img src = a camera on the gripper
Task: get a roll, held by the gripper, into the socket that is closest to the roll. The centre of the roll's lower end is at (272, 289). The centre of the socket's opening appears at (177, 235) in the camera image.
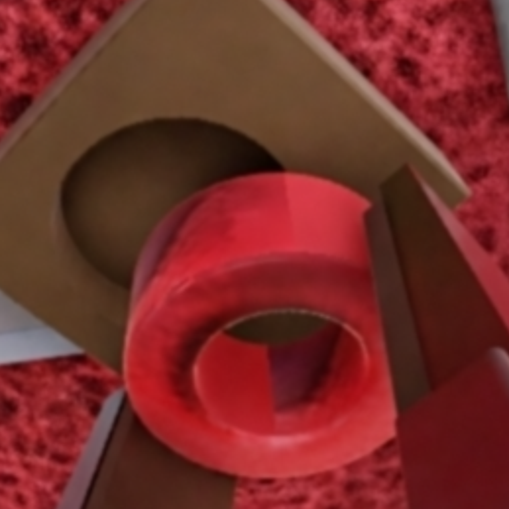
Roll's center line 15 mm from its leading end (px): (282, 379)
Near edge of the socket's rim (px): (163, 117)
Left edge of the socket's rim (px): (52, 245)
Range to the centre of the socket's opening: 10.3 cm
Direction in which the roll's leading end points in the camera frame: [-0.11, -0.37, 0.92]
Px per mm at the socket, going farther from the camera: 7.0
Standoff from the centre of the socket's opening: 12 mm
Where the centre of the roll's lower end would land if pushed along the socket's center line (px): (261, 237)

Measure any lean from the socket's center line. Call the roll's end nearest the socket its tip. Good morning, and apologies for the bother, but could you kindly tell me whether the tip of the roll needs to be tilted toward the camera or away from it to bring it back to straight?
Away

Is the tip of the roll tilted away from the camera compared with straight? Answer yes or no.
no

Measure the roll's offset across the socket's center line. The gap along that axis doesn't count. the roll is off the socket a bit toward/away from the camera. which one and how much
away, 1 mm

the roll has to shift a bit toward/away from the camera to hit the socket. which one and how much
toward, 1 mm

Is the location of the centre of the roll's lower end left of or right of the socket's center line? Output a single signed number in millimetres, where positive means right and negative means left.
10

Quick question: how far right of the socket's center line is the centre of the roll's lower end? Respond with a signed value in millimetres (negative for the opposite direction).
10
